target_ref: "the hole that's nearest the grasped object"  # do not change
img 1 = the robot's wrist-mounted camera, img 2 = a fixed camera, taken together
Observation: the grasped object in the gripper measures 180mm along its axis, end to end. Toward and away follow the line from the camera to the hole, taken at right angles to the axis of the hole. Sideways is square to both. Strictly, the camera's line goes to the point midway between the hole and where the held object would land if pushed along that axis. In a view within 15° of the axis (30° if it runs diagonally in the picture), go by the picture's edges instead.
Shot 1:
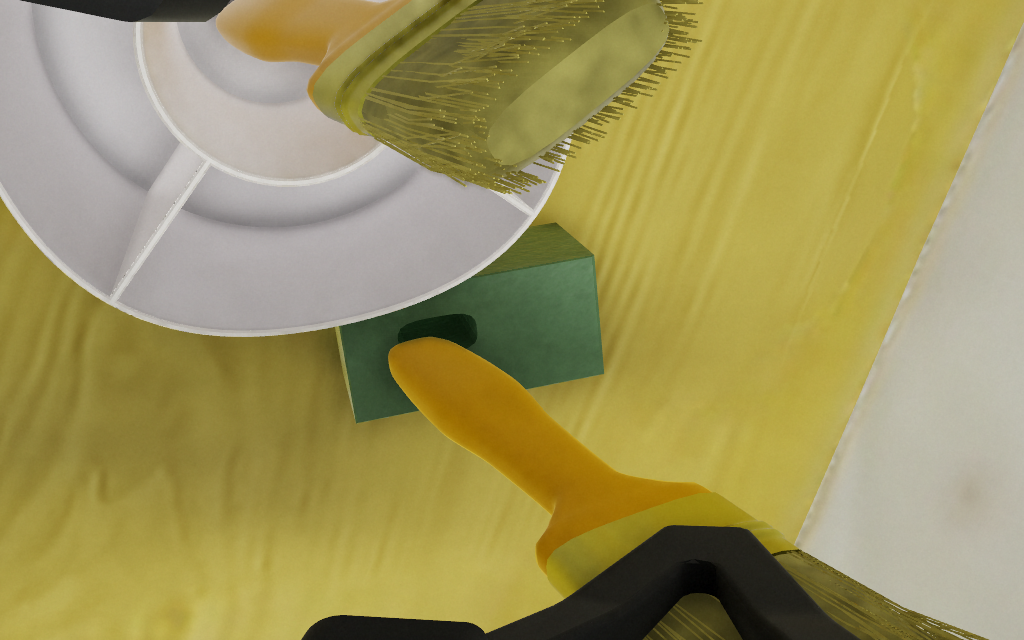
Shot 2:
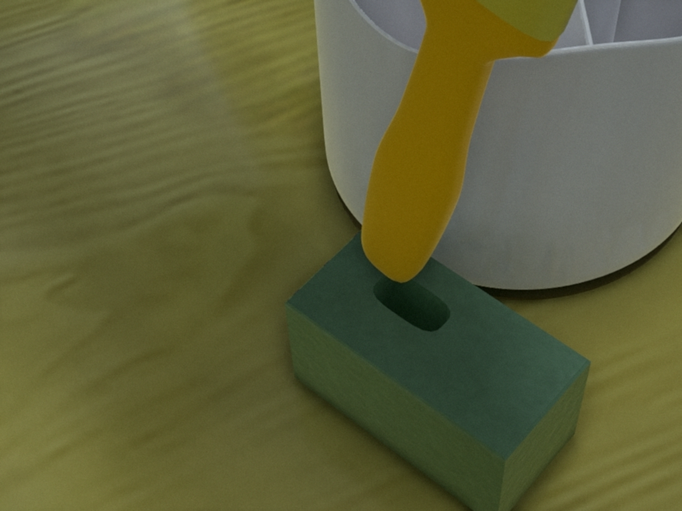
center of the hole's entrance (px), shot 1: (437, 336)
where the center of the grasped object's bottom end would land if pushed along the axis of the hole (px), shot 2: (387, 282)
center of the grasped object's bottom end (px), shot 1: (409, 348)
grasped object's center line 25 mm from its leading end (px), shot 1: (444, 377)
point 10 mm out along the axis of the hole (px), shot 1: (444, 348)
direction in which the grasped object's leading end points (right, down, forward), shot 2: [-0.12, 0.47, 0.87]
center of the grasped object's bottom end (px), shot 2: (386, 267)
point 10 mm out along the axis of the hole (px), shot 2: (411, 280)
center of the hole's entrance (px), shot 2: (411, 301)
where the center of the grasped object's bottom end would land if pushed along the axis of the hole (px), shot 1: (406, 339)
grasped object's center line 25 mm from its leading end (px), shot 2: (402, 220)
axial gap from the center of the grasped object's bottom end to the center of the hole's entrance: 7.3 mm

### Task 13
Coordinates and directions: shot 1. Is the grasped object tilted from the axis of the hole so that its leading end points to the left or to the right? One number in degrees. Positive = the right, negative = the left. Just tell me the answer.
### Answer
-12

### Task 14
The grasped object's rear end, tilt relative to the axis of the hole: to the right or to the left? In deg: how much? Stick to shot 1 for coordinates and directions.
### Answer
12° right

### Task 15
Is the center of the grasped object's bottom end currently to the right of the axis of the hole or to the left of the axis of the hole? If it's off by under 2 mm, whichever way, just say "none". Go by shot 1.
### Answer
left

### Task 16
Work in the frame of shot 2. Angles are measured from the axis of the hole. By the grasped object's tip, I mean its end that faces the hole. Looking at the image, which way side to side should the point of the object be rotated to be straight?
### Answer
Right

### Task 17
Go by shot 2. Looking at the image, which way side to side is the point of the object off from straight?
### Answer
Left

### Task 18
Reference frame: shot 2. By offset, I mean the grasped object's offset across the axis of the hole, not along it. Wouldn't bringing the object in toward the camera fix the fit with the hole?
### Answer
Yes

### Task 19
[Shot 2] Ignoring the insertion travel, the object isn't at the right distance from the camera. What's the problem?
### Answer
It's too far from the camera.
